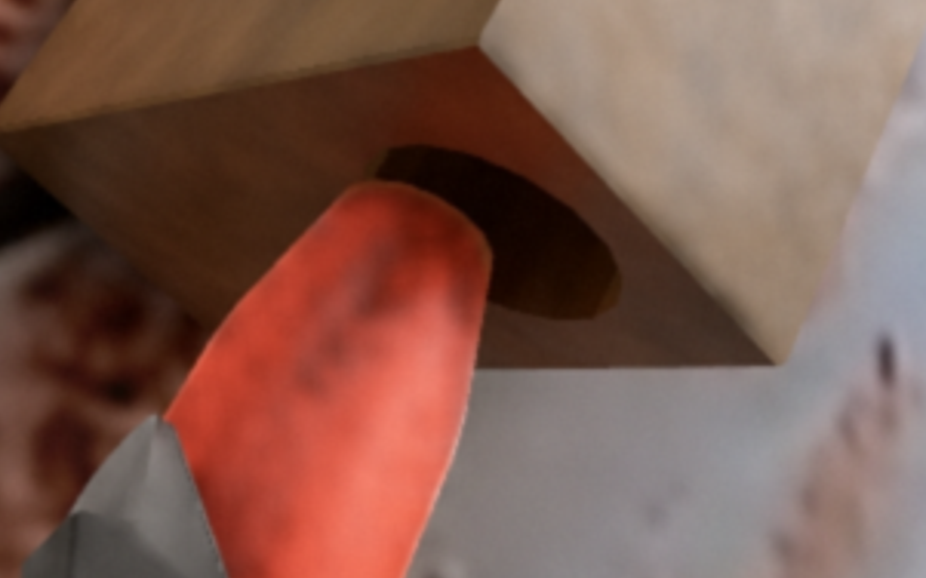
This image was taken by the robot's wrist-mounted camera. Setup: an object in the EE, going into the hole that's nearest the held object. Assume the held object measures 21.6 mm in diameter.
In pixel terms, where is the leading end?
(415, 233)
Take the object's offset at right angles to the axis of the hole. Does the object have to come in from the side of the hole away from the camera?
No
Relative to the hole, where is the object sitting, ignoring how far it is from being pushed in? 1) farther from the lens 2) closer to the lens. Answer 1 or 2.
2
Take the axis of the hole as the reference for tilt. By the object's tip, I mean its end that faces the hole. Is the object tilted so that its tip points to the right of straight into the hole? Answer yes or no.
no
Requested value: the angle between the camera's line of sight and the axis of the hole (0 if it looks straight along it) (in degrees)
64
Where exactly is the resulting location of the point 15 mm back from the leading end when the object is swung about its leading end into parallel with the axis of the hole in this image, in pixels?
(331, 384)
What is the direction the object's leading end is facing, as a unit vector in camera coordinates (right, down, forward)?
[0.36, -0.72, 0.59]
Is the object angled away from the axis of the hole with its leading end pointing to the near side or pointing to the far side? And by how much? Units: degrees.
4° to the far side
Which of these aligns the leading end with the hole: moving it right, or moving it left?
Right
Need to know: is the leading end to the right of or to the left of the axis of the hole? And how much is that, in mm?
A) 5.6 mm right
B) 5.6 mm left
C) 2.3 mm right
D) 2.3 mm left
B
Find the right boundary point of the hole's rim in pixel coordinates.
(617, 305)
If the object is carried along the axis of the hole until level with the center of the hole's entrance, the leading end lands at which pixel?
(436, 195)
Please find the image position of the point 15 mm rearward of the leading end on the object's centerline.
(340, 382)
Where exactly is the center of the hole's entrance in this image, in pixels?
(490, 235)
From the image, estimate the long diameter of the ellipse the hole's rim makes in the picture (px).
284
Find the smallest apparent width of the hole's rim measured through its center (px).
126
